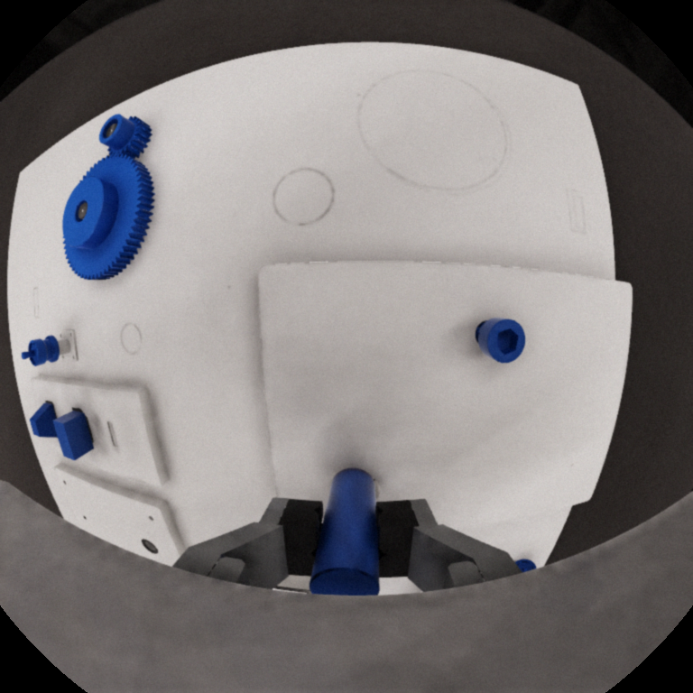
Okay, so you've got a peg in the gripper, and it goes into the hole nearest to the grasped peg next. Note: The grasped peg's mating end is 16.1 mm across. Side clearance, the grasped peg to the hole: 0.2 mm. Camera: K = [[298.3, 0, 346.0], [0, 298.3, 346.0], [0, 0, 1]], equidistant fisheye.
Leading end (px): (353, 486)
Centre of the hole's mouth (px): (357, 490)
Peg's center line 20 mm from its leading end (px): (350, 517)
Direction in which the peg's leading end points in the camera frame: [0.06, -0.07, 1.00]
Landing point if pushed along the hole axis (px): (353, 483)
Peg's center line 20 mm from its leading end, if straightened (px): (350, 522)
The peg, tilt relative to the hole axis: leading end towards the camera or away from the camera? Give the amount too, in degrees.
5 deg away
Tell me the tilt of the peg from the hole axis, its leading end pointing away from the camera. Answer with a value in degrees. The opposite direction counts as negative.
5
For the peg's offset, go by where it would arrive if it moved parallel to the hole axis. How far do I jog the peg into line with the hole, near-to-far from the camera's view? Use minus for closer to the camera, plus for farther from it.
+3.4 mm
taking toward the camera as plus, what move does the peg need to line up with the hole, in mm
-3.4 mm
